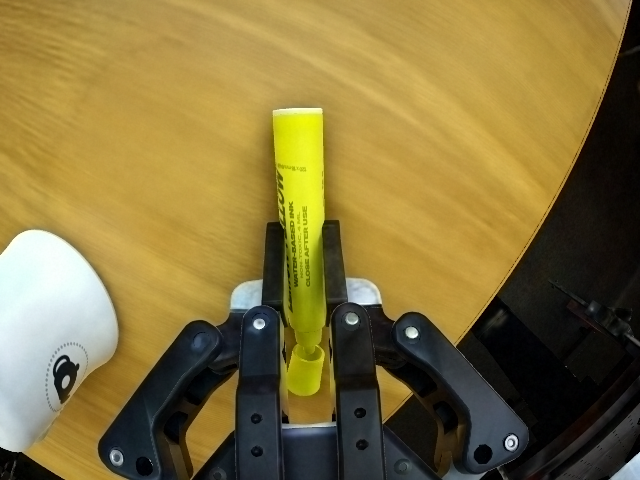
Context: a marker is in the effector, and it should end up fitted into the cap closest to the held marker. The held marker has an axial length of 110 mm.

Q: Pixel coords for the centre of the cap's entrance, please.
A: (308, 352)
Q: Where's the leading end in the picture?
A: (309, 353)
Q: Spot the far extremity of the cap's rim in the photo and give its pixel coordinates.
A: (310, 344)
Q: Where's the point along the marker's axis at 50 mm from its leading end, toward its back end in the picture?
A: (304, 260)
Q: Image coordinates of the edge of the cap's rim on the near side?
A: (307, 360)
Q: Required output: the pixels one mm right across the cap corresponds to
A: 2.0
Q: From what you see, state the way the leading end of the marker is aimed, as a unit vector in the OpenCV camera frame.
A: [0.03, 0.94, 0.35]
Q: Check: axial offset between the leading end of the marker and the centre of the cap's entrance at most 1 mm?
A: yes
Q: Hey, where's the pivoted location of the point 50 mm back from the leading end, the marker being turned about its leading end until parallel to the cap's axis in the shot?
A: (328, 261)
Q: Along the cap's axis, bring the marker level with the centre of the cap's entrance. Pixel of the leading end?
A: (309, 354)
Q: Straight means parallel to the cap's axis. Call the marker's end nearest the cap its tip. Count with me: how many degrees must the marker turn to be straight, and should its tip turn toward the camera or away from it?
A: 1.9 degrees, toward the camera.
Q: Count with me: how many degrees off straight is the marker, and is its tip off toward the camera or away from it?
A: 1.9 degrees, away from the camera.
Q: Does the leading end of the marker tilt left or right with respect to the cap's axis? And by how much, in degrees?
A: right, 11.4 degrees
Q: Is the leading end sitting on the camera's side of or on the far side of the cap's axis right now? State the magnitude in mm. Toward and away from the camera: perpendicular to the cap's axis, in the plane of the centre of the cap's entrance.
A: camera's side, 1.7 mm
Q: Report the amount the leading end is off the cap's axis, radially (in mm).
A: 1.8 mm
